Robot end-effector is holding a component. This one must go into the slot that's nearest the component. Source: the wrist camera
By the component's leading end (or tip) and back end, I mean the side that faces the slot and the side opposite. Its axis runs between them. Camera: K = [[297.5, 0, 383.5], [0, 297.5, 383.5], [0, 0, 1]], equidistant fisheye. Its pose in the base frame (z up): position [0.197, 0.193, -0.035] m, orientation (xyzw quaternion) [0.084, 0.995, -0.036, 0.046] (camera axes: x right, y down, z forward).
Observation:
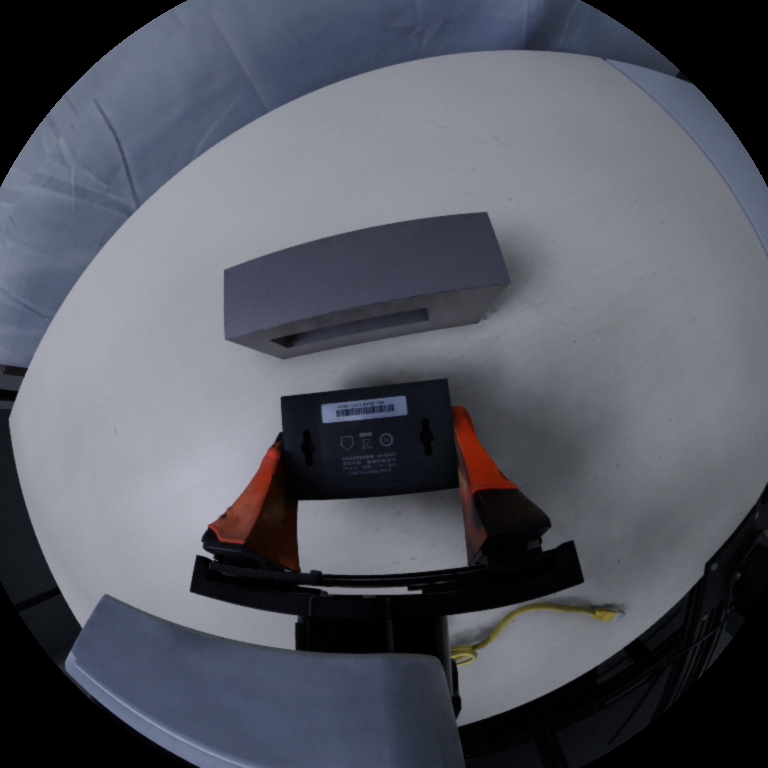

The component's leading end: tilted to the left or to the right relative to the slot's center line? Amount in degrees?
3.9° right

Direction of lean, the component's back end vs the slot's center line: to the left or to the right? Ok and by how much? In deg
3.9° left

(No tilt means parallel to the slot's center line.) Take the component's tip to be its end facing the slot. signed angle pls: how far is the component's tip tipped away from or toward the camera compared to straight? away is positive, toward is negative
+4.8°

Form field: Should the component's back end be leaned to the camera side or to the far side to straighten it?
The back end should be leaned 4.8° to the far side.

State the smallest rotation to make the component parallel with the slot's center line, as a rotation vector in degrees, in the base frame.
[-5, 0, 3]

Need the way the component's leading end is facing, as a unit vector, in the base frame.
[-0.05, -0.99, -0.09]
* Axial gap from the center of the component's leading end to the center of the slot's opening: 32.8 mm
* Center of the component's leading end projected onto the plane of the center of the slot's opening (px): (354, 329)
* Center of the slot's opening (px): (351, 328)
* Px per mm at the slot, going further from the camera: 0.5

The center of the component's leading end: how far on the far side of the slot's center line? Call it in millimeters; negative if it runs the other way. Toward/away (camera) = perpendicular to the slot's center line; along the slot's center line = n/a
+2.7

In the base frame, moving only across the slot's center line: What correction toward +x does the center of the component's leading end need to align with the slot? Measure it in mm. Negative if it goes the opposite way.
+1.1
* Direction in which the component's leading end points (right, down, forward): [-0.10, -0.98, 0.17]
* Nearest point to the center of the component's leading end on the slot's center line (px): (361, 391)
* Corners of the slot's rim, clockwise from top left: (269, 340), (431, 306), (429, 320), (287, 348)

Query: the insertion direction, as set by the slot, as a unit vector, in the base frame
[0.00, -1.00, 0.00]
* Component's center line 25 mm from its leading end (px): (368, 440)
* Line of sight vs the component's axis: 81.3°

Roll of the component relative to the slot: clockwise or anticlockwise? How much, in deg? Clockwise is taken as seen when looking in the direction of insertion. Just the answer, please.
2.8° clockwise
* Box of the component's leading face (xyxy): [280, 378, 447, 401]
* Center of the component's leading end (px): (364, 391)
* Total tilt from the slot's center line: 6.2°
